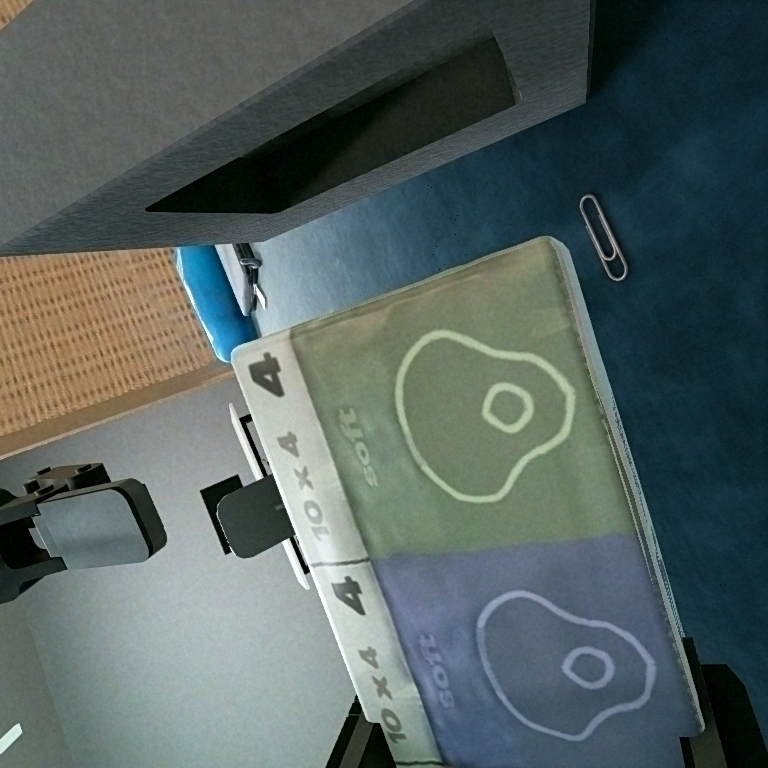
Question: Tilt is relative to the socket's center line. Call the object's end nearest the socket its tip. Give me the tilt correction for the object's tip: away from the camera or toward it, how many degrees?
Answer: Toward the camera, 3°
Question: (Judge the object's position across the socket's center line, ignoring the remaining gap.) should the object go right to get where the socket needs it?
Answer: no
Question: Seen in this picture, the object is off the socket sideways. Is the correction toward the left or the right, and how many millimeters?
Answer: Toward the left, 3.3 mm
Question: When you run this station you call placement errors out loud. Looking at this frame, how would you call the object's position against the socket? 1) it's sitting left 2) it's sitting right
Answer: 2
